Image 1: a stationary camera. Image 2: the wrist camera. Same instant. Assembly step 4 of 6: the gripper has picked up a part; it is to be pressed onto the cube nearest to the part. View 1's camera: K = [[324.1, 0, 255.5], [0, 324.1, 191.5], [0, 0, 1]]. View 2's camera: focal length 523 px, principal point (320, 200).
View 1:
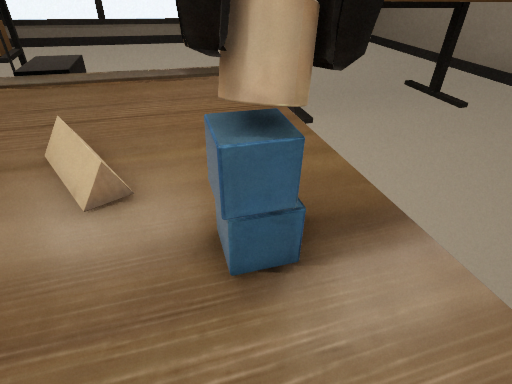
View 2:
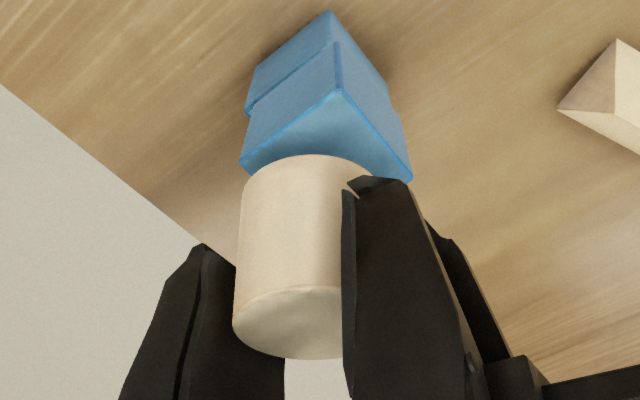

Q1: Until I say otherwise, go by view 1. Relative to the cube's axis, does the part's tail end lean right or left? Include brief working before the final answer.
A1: Leading end at (262, 101)
20 mm back along its center line: (268, 34)
If it were straight, that would be at (265, 34)
The difference has a component of 3.5 px right
At about 3.32 px/mm, that's 3.5 / 3.32 = 1.1 mm
Its tail end leans asin(1.1 / 20) = 3° that way, so its leading end points left
So: right

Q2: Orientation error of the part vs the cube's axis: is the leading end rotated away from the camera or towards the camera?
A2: towards

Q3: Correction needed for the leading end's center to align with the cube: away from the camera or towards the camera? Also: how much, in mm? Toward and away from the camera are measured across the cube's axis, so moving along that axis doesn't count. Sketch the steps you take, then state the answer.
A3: View 1: leading end at (262, 101), cube at (251, 124)
View 2: leading end at (312, 200), cube at (326, 171)
Let g be the gap along the axis, d the offset away from view 1's camera, and s the offset to the right in view 1
s ≈ 3.7 mm
In view 1 it looks 7.5 mm out along the axis: 0.92 g + 0.38 d - 0.01 s = 7.5
In view 2 it looks 6.2 mm out along the axis: 0.56 g + 0.77 d + 0.3 s = 6.2
Solving: g = 7.8 mm, d = 0.9 mm
So: 0.9 mm towards

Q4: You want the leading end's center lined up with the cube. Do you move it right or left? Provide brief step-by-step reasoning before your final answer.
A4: Leading end at (262, 101), cube at (251, 124)
Gap along the axis ≈ 7.7 mm
Pushed straight on, it lands at (262, 123)
Its miss has a component of 10.8 px right
Scale that way ≈ 2.93 px/mm
Offset = 10.8 / 2.93 = 3.7 mm
So: left

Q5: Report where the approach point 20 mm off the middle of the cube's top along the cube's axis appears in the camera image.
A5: (252, 62)

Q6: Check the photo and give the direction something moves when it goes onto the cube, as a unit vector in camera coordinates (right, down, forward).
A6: [-0.02, 0.83, 0.56]

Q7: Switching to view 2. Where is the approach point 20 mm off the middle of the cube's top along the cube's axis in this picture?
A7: (326, 230)

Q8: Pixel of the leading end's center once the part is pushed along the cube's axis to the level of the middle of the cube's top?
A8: (313, 180)
